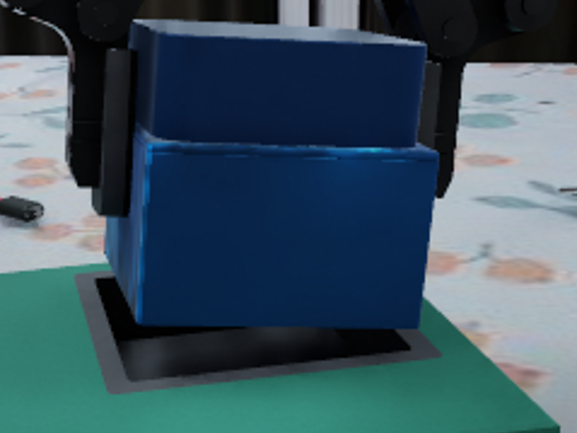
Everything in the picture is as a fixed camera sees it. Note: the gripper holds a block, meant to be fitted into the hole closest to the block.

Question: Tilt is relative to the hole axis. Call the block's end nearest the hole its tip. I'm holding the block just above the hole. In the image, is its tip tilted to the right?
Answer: No
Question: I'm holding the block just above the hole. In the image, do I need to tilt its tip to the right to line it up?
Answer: Yes
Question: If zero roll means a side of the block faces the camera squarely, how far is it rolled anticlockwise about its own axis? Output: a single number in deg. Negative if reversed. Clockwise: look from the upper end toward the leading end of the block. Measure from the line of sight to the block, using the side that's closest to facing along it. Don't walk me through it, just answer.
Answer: 15
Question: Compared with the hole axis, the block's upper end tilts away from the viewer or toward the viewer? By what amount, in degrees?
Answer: Away, 6 deg
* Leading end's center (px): x=247, y=287
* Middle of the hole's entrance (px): x=238, y=311
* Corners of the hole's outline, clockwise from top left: x=93, y=278, x=325, y=254, x=413, y=350, x=128, y=382
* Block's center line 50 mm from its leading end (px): x=264, y=77
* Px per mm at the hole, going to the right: 4.1
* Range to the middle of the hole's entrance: 28.7 cm
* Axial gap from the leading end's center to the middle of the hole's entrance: 7 mm
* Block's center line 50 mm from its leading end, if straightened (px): x=242, y=81
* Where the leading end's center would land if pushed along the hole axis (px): x=247, y=313
